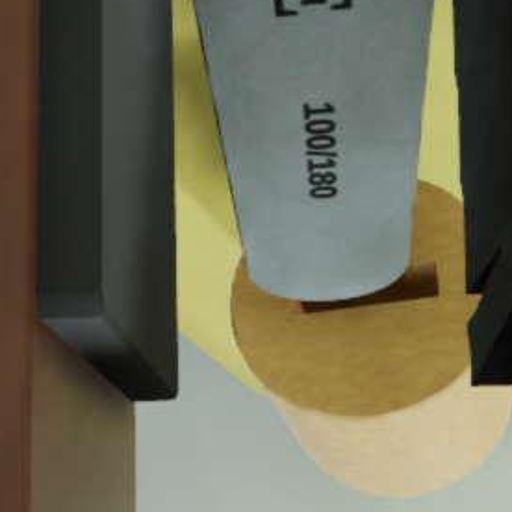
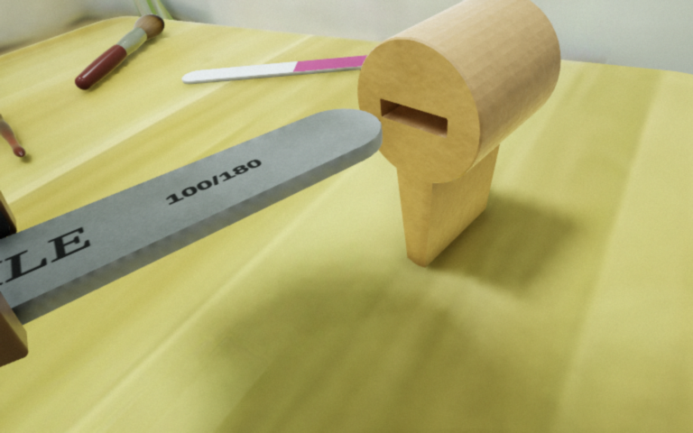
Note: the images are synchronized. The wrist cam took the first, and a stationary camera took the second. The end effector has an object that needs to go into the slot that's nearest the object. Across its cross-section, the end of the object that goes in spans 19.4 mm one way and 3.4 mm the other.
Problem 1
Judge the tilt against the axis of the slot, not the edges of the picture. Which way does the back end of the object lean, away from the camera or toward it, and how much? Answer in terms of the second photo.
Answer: Away from the camera, 6 degrees.

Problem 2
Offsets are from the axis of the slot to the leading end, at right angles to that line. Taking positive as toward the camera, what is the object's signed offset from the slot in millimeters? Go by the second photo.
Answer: +7 mm

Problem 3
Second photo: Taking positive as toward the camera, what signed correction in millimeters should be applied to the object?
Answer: -7 mm

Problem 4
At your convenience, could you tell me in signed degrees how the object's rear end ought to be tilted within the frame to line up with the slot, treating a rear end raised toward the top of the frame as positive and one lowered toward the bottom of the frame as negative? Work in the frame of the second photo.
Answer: -7°

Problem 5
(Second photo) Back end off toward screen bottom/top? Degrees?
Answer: Toward screen top, 7°

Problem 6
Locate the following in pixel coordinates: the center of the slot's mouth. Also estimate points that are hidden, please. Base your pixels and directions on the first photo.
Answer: [362, 289]

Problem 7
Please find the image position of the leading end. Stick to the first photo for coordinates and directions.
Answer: [328, 289]

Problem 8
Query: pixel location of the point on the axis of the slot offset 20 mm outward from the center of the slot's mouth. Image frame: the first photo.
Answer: [338, 222]

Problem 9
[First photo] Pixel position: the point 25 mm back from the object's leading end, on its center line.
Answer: [323, 194]

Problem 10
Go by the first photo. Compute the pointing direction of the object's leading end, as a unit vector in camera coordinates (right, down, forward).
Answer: [0.08, 0.39, 0.92]

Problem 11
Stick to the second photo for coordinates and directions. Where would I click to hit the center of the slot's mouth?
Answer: [411, 117]

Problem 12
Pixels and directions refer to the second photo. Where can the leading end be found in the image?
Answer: [372, 120]

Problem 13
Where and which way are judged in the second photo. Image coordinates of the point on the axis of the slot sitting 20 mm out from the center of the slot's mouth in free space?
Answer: [358, 153]

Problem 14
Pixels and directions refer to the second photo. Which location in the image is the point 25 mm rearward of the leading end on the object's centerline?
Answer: [272, 164]

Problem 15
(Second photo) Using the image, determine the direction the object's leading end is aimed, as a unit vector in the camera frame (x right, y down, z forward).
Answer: [0.81, -0.44, 0.39]

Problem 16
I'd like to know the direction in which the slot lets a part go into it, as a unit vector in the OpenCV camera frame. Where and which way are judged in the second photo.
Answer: [0.70, -0.54, 0.47]

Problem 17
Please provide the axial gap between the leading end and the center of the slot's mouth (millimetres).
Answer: 17 mm

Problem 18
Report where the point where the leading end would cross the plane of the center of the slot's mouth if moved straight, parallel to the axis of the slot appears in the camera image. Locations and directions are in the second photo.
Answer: [418, 91]

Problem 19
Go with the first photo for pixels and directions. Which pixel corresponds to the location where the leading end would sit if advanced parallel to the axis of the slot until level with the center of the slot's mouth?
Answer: [350, 340]

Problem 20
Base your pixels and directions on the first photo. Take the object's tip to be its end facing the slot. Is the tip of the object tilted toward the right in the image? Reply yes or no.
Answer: no

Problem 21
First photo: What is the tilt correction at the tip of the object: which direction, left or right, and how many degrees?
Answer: Right, 8°
